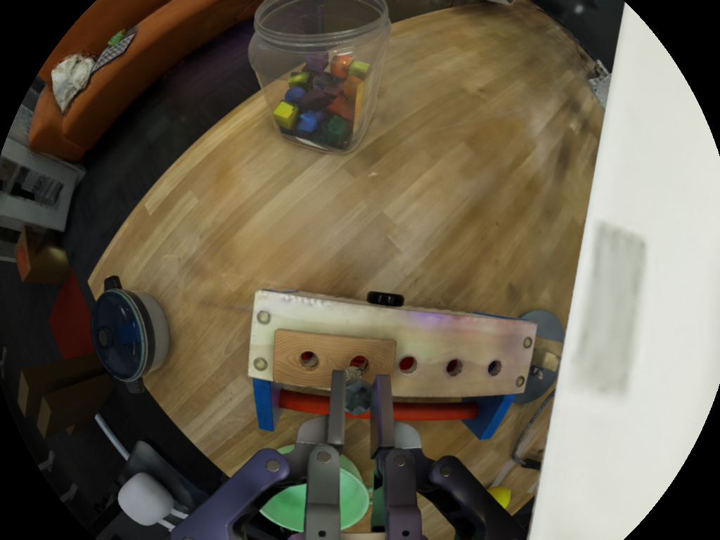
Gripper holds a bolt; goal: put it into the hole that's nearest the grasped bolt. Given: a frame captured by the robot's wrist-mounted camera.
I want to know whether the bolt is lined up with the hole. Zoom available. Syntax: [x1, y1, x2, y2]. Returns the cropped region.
[300, 310, 400, 410]
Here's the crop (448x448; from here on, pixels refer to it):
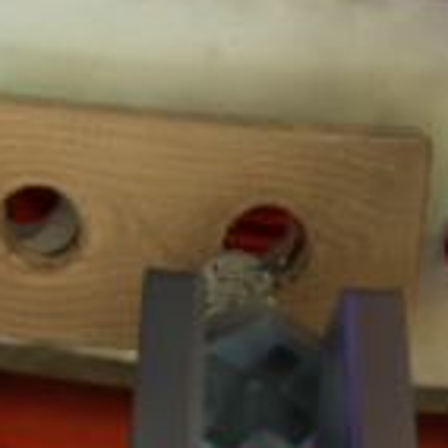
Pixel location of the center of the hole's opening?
[266, 246]
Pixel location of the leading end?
[232, 273]
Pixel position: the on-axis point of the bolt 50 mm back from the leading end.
[255, 398]
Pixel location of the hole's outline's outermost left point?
[224, 254]
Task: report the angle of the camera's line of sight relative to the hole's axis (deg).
17 degrees
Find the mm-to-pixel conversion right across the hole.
6.3
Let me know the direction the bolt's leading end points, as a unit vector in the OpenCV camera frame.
[-0.08, 0.08, 0.99]
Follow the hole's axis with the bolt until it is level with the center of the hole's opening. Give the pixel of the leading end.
[230, 262]
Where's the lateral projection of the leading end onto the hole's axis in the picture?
[269, 256]
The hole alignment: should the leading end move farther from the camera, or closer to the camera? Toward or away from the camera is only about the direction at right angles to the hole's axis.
Closer
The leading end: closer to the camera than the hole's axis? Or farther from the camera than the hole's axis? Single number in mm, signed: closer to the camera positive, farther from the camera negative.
-2
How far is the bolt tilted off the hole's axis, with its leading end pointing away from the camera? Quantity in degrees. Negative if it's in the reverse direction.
1
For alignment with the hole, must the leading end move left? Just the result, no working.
No
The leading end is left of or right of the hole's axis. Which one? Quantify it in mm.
Left, 6 mm
